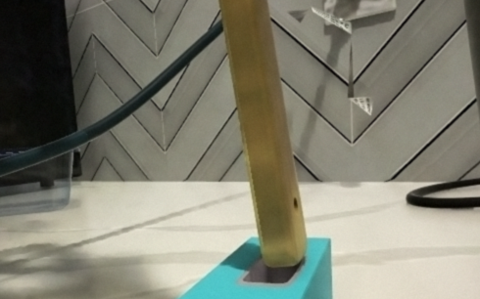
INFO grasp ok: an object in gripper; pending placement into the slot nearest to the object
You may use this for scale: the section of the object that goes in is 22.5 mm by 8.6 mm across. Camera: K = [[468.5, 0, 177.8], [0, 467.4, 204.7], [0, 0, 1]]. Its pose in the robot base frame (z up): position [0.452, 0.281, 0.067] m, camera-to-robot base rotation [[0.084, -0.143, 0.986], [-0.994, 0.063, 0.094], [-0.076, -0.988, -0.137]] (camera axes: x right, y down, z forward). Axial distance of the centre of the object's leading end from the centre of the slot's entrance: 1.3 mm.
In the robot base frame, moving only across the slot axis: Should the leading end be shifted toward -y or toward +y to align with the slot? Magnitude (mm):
4.0 mm +y
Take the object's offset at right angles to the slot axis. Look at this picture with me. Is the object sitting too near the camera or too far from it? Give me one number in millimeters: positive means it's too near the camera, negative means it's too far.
-3.0 mm
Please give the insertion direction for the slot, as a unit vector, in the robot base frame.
[0.00, 0.00, -1.00]
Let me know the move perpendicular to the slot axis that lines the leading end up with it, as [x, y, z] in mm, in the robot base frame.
[-2.6, 4.0, 0.0]
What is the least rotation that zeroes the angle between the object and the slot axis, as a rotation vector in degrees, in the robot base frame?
[6, -3, 0]
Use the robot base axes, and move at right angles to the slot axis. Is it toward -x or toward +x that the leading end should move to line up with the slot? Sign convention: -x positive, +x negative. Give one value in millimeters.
2.6
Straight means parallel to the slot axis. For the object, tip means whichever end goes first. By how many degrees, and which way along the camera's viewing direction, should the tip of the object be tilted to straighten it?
2° away from the camera
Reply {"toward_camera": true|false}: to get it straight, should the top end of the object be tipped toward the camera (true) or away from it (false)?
{"toward_camera": true}
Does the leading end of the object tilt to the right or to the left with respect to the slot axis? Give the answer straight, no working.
right
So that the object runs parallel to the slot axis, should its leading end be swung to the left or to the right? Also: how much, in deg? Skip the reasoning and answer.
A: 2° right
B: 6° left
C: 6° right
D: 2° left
B
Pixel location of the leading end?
x=289, y=260
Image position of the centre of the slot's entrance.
x=275, y=268
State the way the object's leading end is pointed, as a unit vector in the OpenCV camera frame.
[0.17, 0.98, 0.08]
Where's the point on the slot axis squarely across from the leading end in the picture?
x=275, y=263
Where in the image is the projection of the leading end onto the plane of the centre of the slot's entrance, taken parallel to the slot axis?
x=289, y=264
